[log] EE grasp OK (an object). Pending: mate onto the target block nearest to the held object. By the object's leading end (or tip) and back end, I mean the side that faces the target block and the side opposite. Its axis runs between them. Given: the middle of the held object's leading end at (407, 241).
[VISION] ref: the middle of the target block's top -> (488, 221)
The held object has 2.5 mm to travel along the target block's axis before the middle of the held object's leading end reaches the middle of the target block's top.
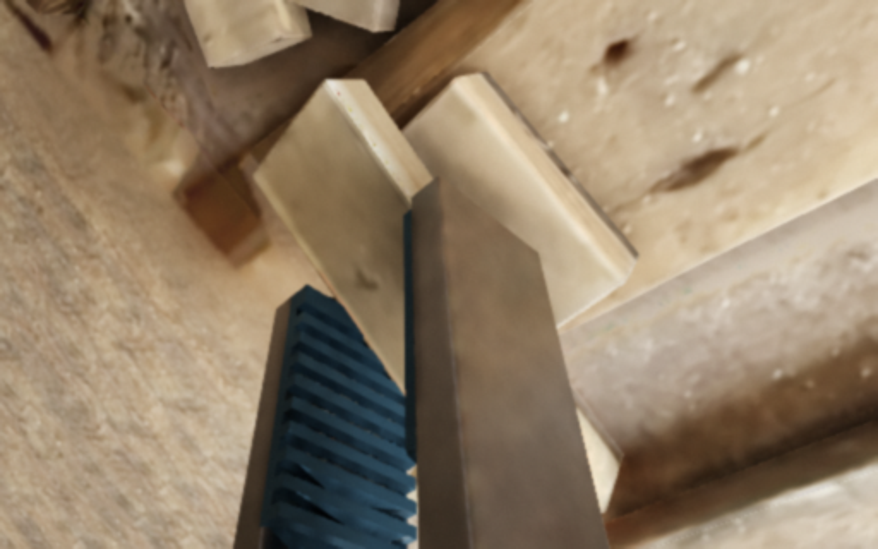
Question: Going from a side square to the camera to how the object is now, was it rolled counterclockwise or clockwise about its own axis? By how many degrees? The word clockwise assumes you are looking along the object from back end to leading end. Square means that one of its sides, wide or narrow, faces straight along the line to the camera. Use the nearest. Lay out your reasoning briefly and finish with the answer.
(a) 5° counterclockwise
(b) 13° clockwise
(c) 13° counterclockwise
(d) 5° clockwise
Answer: Across its leading end, its midline runs from (323, 120) to (493, 365)
Square to the camera, that would run from (348, 101) to (465, 378)
So it's rolled about 13° counterclockwise
Final answer: c
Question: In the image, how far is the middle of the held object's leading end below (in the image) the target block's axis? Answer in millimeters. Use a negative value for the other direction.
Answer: +4.6
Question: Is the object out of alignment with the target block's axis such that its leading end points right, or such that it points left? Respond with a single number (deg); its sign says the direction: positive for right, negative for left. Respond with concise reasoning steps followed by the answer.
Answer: Leading end at (407, 241)
10 mm back along its center line: (379, 253)
If it were straight, that would be at (381, 258)
The difference has a component of 2.1 px left
At about 5.45 px/mm, that's 2.1 / 5.45 = 0.4 mm
Its back end leans asin(0.4 / 10) = 2° that way, so its leading end points right
Final answer: +2
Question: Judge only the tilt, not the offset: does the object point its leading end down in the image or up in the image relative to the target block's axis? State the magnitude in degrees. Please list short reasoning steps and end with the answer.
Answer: Leading end at (407, 241)
10 mm back along its center line: (379, 253)
If it were straight, that would be at (381, 258)
The difference has a component of 4.5 px up in the image
At about 5.75 px/mm, that's 4.5 / 5.75 = 0.8 mm
Its back end leans asin(0.8 / 10) = 5° that way, so its leading end points down in the image
Final answer: Down, 5°
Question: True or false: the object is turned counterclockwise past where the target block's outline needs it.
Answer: False
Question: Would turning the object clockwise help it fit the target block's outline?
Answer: No.
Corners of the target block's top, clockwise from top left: (454, 71), (629, 282), (519, 358), (361, 167)
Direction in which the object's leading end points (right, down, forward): [0.43, -0.24, 0.87]
